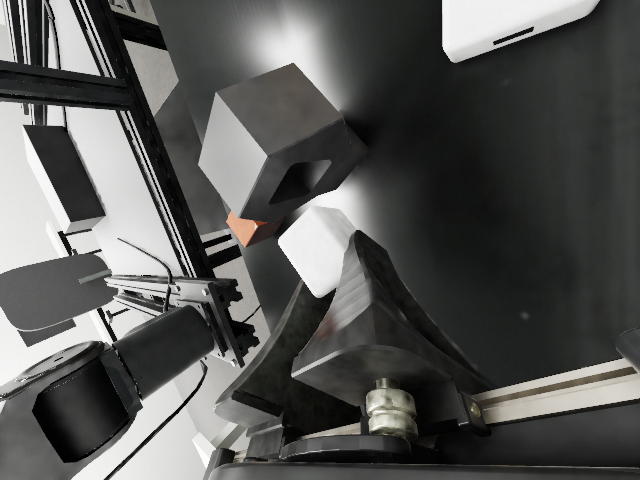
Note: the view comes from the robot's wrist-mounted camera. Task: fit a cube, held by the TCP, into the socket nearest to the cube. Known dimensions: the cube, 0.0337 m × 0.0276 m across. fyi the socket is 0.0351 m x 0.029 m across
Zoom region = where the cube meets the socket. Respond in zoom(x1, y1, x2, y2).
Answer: zoom(180, 130, 360, 310)
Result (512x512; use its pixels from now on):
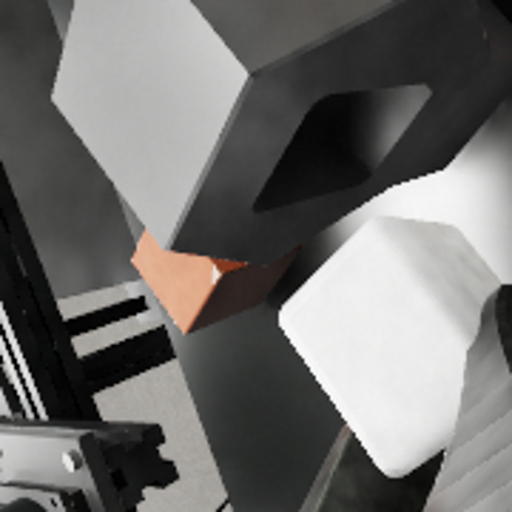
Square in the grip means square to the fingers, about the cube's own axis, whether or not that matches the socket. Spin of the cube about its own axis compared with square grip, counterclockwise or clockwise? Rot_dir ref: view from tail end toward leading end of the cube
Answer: clockwise
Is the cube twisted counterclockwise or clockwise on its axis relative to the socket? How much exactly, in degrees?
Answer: 18° clockwise
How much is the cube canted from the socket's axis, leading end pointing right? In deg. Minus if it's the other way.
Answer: 1
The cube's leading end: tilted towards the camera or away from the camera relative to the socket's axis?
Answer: away
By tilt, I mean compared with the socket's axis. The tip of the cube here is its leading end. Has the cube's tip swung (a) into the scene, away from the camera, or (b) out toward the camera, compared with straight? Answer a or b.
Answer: a
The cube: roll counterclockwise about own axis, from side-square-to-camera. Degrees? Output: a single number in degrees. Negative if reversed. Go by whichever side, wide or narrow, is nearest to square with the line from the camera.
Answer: 23
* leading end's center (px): (367,262)
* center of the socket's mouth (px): (346,147)
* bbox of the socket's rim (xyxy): [246, 82, 440, 216]
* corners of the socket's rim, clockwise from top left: (316,95), (440,82), (366,183), (246,216)
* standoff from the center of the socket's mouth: 20.0 mm
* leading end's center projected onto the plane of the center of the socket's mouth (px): (302,181)
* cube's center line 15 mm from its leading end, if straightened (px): (417,326)
